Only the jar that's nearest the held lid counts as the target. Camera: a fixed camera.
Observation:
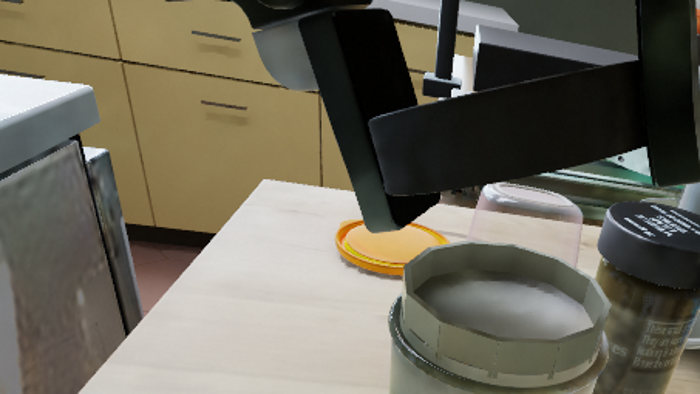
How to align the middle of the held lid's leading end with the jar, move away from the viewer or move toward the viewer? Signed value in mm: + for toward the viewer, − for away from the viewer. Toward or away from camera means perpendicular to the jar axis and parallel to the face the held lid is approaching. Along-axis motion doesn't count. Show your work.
Lower end at [521, 163], jar at [508, 284]
Gap along the axis ≈ 25.1 mm
Pushed straight on, it lands at [499, 285]
Its miss has a component of 1.9 px toward the viewer
Scale that way ≈ 2.19 px/mm
Offset = 1.9 / 2.19 = 0.9 mm
Final answer: -0.9
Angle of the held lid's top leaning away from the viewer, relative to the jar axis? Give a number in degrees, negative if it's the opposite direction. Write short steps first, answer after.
If it were straight, the held lid would be seen about 75° from end-on
It's seen about 86° from end-on
Its top leans 86 - 75 = 11° away from the viewer, so its lower end points toward the viewer
Final answer: 11
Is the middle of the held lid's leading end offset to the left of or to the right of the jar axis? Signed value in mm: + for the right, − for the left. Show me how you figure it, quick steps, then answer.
Lower end at [521, 163], jar at [508, 284]
Gap along the axis ≈ 25.1 mm
Pushed straight on, it lands at [499, 285]
Its miss has a component of 8.4 px to the left
Scale that way ≈ 4.78 px/mm
Offset = 8.4 / 4.78 = 1.8 mm
Final answer: -1.8
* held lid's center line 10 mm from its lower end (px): [511, 104]
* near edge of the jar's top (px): [498, 340]
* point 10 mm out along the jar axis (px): [516, 240]
